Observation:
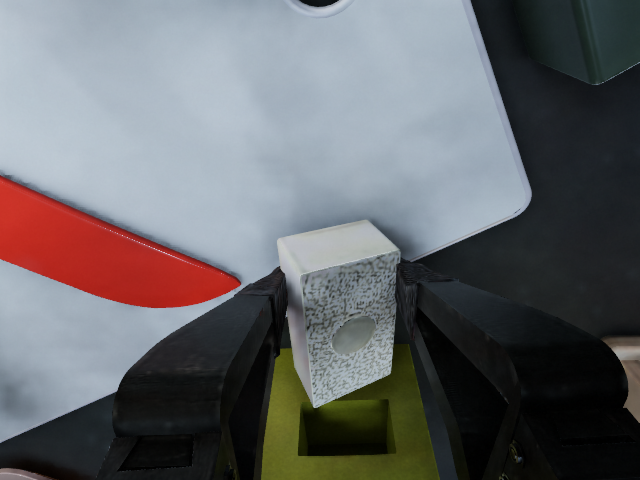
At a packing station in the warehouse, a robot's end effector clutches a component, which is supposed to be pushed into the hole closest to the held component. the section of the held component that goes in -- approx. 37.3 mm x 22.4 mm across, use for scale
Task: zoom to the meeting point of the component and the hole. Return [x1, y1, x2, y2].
[190, 110, 560, 480]
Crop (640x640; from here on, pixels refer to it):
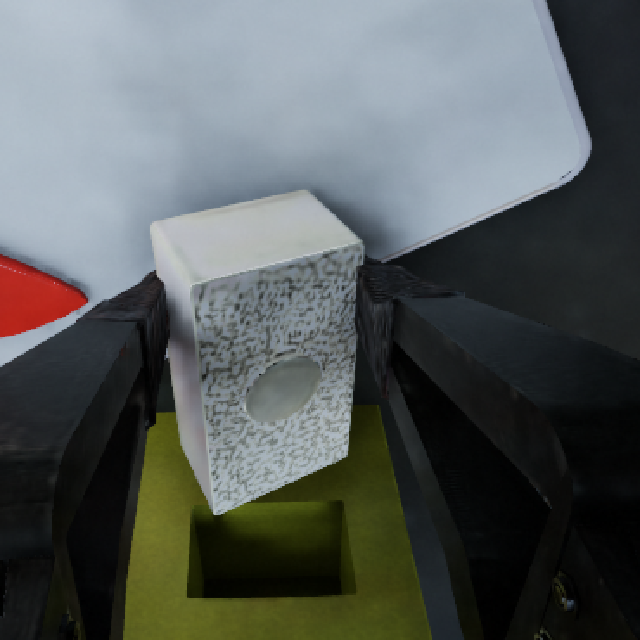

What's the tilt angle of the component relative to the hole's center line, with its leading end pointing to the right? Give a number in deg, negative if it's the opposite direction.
0

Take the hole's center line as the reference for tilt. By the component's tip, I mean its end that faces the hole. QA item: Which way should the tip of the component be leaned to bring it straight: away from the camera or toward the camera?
The tip should be leaned 2° toward the camera.

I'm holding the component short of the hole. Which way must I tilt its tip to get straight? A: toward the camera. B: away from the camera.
A

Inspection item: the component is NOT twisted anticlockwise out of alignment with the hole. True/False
False

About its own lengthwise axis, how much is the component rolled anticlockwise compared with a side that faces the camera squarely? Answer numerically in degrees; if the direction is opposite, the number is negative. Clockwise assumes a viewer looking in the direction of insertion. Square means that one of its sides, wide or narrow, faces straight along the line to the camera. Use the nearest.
24

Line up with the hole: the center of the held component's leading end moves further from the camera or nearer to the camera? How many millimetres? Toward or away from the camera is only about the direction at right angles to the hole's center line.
nearer, 19.5 mm

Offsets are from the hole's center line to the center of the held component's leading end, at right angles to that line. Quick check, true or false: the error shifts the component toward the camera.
False

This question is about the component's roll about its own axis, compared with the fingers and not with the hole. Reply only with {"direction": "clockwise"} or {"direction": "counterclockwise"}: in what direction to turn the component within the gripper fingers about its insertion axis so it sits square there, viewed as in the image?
{"direction": "clockwise"}

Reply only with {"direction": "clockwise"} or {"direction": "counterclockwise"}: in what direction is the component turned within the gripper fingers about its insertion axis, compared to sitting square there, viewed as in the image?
{"direction": "counterclockwise"}

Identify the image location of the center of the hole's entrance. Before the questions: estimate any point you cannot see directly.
(269, 547)

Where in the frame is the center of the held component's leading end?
(263, 451)

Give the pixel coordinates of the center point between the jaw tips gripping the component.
(255, 274)

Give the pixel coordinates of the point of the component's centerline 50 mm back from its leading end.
(254, 306)

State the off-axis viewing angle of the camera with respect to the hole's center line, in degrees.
30°

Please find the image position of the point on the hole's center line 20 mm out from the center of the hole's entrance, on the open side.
(266, 496)

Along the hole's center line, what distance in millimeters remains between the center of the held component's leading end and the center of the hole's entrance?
10.3 mm

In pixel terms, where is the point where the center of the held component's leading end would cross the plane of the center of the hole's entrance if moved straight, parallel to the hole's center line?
(264, 476)

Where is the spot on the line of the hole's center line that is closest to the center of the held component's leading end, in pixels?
(267, 522)

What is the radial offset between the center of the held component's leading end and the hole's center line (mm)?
19.5 mm
